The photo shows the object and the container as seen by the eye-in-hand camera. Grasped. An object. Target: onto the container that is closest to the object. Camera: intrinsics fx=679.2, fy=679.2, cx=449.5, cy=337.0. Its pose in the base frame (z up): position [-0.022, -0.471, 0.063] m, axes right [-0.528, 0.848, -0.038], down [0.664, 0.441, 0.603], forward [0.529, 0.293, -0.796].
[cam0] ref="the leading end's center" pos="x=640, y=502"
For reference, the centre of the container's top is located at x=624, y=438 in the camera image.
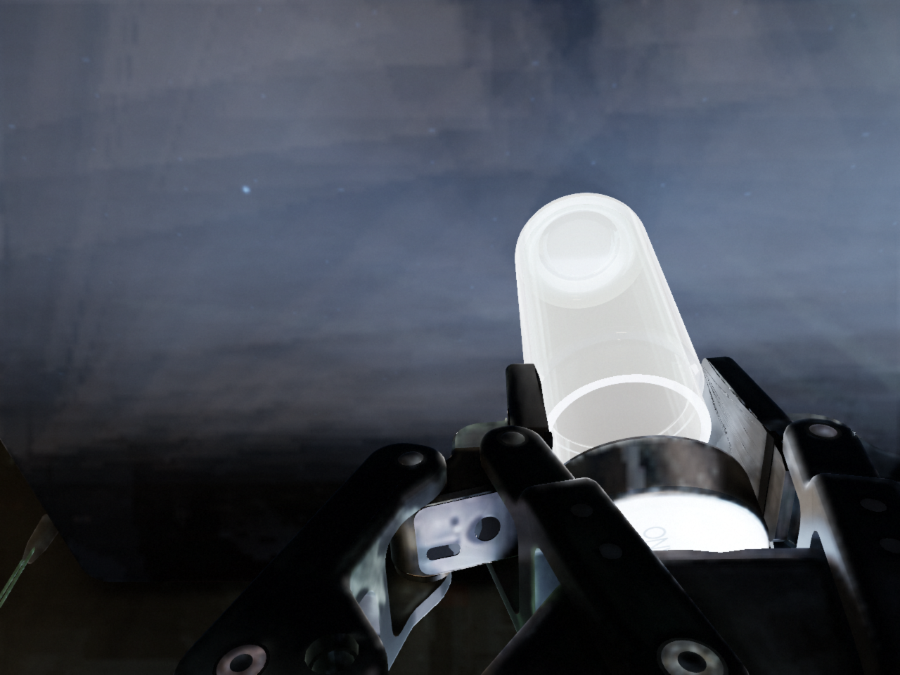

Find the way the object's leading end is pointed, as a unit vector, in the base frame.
[-0.05, -0.05, -1.00]

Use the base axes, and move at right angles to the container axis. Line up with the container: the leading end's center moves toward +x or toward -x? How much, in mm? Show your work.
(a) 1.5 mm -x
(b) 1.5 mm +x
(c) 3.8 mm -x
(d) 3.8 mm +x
Move to the right ≈ -0.2 mm, along [-0.76, 0.65, 0.00]
Move away from the viewer ≈ -2.6 mm, along [0.65, 0.76, 0.00]
x: -0.2 × -0.76 + -2.6 × 0.65 = -1.5 mm
=> a

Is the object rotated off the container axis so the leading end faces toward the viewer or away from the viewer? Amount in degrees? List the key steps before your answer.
Leading end at x=640, y=502
10 mm back along its center line: x=650, y=544
If it were straight, that would be at x=650, y=542
The difference has a component of 2.0 px away from the viewer
At about 3.05 px/mm, that's 2.0 / 3.05 = 0.7 mm
Its rear end leans asin(0.7 / 10) = 4° that way, so its leading end points toward the viewer
=> Toward, 4°

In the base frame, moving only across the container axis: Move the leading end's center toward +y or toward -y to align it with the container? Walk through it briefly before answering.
Move to the right ≈ -0.2 mm, along [-0.76, 0.65, 0.00]
Move away from the viewer ≈ -2.6 mm, along [0.65, 0.76, 0.00]
y: -0.2 × 0.65 + -2.6 × 0.76 = -2.1 mm
=> -y

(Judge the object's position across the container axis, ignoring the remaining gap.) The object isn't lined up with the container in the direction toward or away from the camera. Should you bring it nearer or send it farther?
Nearer

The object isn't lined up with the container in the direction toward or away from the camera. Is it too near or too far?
Too far

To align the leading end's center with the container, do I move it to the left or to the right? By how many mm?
Left, 0.2 mm

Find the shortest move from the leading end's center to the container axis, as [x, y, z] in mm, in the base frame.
[-1.5, -2.1, 0.0]

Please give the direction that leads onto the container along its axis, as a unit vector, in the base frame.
[0.00, 0.00, -1.00]

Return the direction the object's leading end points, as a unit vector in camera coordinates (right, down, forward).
[0.02, -0.65, 0.76]

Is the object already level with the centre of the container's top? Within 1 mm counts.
No

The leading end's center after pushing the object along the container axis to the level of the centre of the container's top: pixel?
x=627, y=445

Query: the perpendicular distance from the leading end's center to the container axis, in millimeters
2.6 mm
